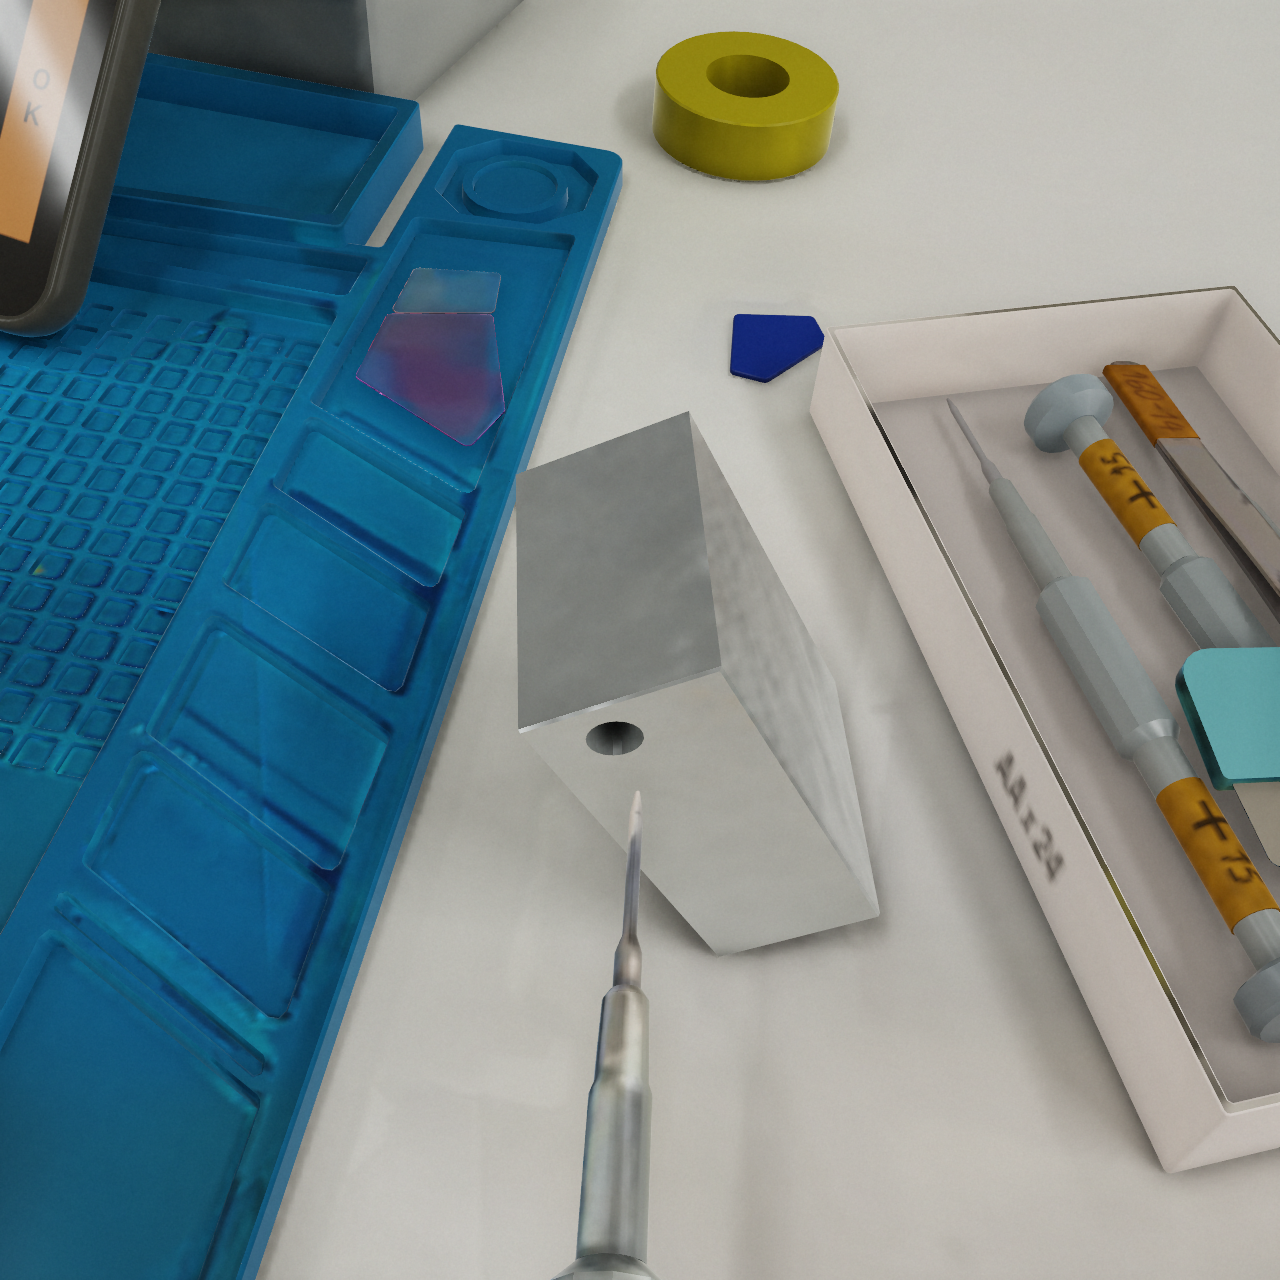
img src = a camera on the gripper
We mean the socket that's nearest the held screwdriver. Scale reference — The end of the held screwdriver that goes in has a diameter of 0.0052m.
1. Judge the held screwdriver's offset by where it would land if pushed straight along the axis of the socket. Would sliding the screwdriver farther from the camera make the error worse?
No
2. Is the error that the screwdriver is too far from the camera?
No
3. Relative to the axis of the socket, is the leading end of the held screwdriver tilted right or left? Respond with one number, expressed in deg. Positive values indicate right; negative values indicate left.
6.1
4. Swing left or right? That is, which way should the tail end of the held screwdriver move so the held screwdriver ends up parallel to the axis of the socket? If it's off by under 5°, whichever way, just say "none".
right
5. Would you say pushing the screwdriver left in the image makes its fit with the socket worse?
No
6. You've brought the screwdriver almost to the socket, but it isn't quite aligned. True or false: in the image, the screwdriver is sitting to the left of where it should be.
False
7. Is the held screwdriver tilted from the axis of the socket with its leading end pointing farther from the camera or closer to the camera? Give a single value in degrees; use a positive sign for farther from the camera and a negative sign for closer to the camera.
2.0
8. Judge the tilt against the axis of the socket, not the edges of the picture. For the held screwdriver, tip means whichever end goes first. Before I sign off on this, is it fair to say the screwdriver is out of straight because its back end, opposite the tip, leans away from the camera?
No
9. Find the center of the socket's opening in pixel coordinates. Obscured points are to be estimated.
(614, 738)
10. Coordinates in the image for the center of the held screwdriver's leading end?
(637, 792)
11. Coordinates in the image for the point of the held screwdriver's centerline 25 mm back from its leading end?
(626, 989)
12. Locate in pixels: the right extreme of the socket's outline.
(644, 736)
